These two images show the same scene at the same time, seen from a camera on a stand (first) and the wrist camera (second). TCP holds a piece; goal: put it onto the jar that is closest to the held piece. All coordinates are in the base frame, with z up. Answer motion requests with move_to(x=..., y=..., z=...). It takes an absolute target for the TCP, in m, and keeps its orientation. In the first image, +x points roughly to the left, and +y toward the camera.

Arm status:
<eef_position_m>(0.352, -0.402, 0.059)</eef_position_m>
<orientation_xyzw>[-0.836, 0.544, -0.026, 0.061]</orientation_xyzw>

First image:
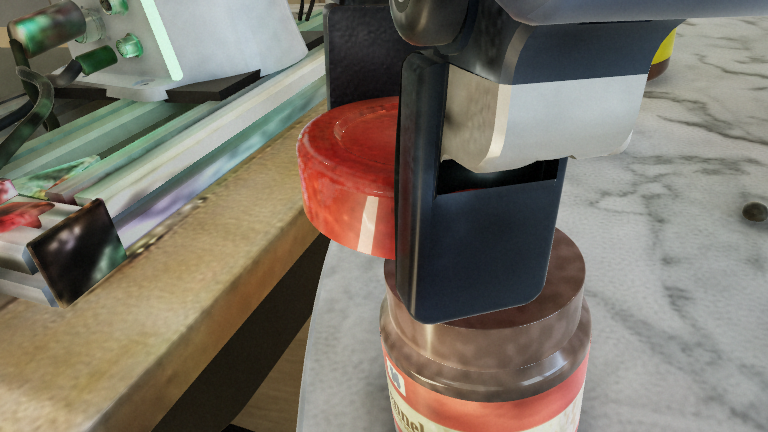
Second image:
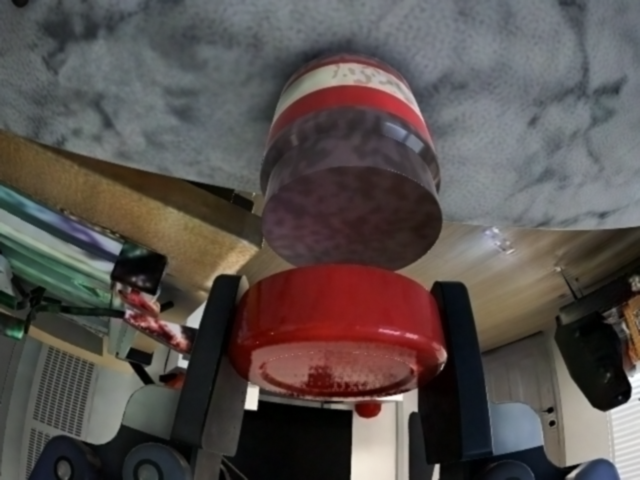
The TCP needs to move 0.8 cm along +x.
move_to(x=0.360, y=-0.402, z=0.059)

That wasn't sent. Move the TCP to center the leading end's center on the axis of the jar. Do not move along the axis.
move_to(x=0.341, y=-0.404, z=0.059)
